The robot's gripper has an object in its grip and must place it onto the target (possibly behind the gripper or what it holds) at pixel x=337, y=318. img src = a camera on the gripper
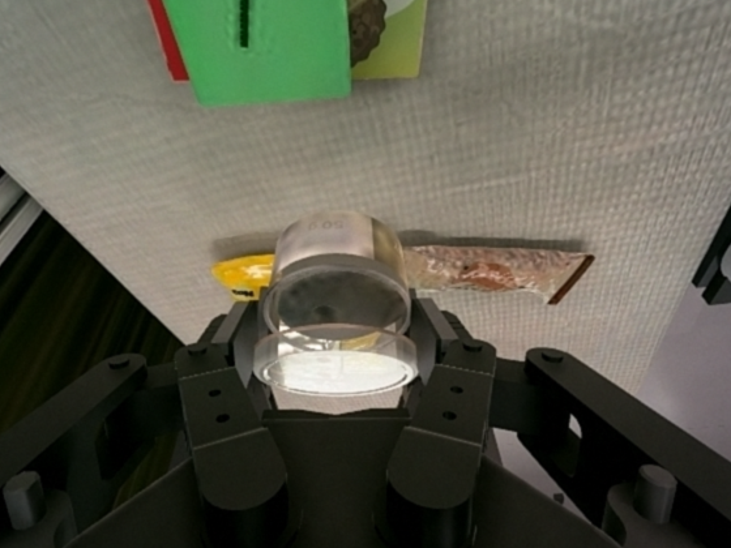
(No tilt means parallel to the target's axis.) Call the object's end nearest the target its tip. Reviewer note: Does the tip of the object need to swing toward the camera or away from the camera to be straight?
The tip needs to swing 12° away from the camera.

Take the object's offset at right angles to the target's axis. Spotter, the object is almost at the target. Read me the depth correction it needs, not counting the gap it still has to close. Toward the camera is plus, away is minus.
+6.4 mm

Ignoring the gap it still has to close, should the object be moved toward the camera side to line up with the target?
Yes

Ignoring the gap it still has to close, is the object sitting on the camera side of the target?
No
